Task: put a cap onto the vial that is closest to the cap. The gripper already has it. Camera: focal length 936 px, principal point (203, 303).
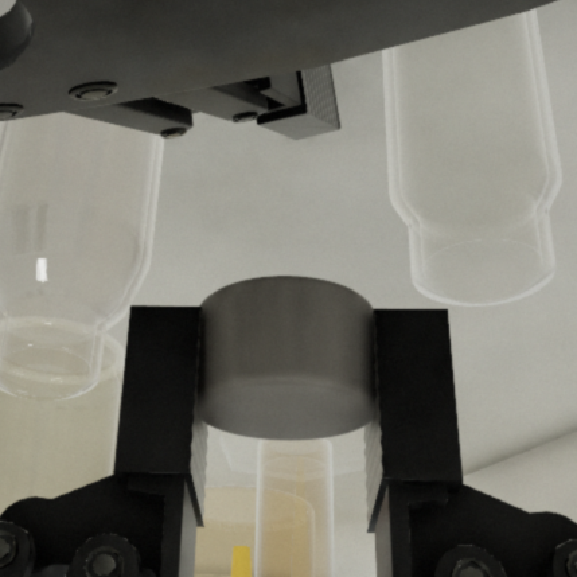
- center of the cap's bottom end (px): (285, 313)
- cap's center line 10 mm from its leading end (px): (284, 396)
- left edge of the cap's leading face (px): (197, 317)
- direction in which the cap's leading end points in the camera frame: [0.05, -0.90, 0.43]
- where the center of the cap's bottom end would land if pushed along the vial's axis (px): (285, 278)
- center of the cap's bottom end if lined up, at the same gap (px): (488, 320)
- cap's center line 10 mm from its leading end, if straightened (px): (284, 394)

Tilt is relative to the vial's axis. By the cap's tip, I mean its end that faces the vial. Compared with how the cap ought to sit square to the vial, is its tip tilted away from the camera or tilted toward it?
Toward it

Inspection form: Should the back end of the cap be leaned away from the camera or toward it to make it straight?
The back end should be leaned 3° toward the camera.

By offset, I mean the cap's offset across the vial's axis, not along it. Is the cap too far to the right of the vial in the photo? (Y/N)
N

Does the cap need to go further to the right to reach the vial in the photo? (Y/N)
Y

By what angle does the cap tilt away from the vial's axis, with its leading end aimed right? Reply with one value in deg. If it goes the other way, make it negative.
0
